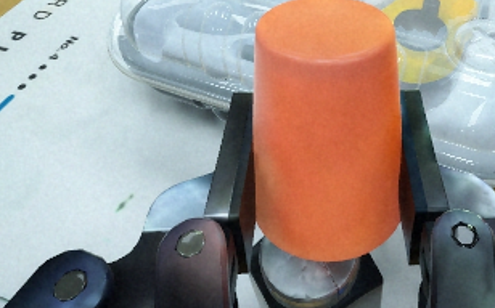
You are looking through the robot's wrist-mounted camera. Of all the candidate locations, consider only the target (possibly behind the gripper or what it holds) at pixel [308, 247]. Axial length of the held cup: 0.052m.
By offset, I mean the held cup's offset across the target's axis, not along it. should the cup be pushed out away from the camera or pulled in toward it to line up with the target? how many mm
pulled in toward the camera, 1.0 mm
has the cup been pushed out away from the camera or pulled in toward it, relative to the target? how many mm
pushed out away from the camera, 1.0 mm
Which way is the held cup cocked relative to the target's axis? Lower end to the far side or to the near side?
near side
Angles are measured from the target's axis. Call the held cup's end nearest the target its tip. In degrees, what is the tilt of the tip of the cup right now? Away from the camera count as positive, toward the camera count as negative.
-14°
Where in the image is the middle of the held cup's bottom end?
(328, 194)
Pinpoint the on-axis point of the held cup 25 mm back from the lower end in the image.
(327, 120)
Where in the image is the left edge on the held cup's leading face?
(250, 203)
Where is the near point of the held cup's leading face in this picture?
(339, 263)
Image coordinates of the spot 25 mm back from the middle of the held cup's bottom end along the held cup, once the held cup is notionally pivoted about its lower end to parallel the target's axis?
(325, 140)
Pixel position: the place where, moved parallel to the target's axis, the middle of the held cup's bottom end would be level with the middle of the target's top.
(332, 240)
